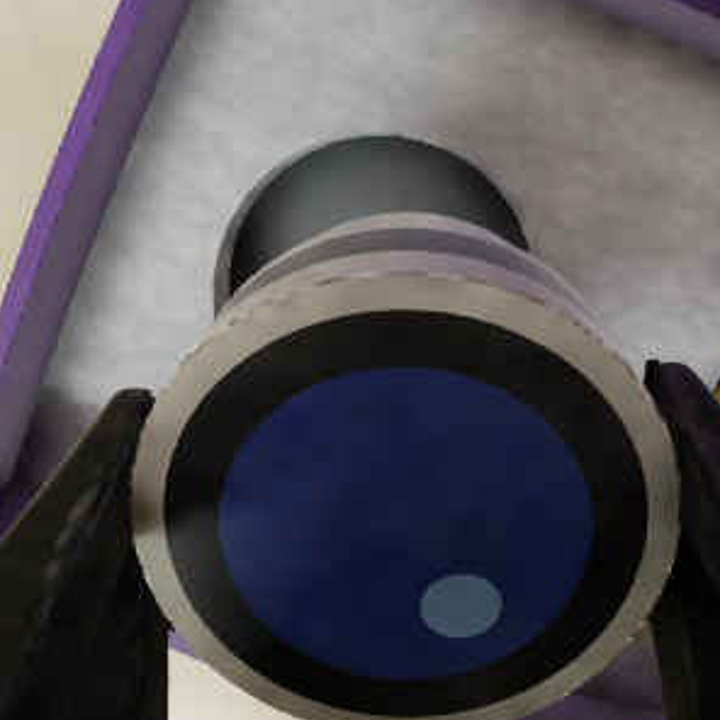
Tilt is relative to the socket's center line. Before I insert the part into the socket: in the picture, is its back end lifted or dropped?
Dropped
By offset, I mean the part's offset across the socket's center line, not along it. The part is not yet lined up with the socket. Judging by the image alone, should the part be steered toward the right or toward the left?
Toward the left
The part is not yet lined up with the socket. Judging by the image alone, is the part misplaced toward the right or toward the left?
Toward the right
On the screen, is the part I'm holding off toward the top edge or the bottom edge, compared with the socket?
bottom
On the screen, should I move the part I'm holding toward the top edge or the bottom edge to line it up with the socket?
top
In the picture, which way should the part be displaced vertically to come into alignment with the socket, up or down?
Up
